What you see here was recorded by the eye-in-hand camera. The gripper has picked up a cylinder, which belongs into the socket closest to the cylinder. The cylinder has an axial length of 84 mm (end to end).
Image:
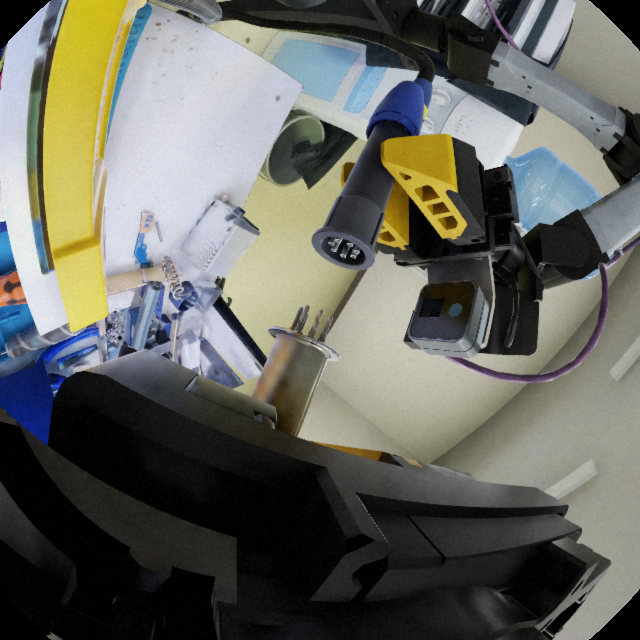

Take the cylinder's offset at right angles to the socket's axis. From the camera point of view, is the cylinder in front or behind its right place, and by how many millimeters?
In front, 6.6 mm

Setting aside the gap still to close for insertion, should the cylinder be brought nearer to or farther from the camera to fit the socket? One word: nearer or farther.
farther

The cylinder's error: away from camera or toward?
Toward the camera.
